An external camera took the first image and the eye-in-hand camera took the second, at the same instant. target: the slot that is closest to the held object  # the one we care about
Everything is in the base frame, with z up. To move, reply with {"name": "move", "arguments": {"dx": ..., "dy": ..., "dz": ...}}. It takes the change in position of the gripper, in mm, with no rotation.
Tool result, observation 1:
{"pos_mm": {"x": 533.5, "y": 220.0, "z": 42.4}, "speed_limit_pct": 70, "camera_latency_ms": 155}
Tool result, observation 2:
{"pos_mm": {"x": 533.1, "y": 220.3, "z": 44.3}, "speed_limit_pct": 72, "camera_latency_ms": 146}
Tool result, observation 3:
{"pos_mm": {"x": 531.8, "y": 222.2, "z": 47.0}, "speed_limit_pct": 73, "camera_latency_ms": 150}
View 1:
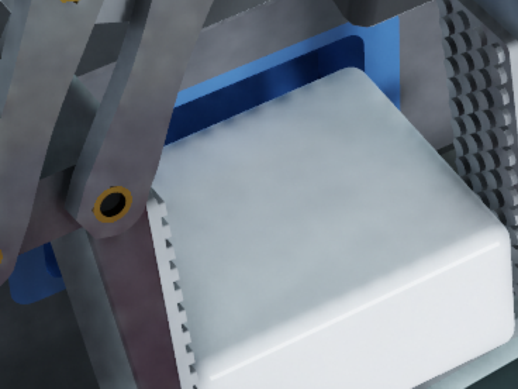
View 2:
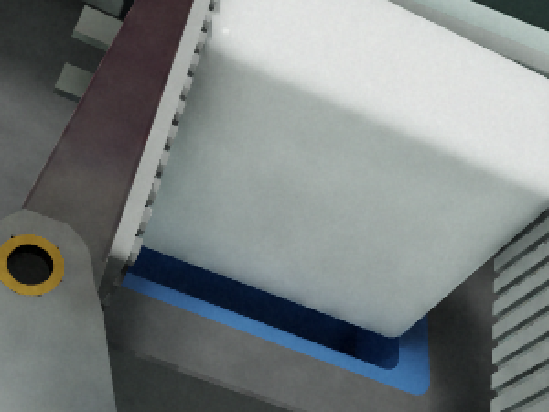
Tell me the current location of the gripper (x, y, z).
{"x": 531.8, "y": 222.2, "z": 47.0}
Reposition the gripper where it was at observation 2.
{"name": "move", "arguments": {"dx": 1.3, "dy": -1.9, "dz": -2.7}}
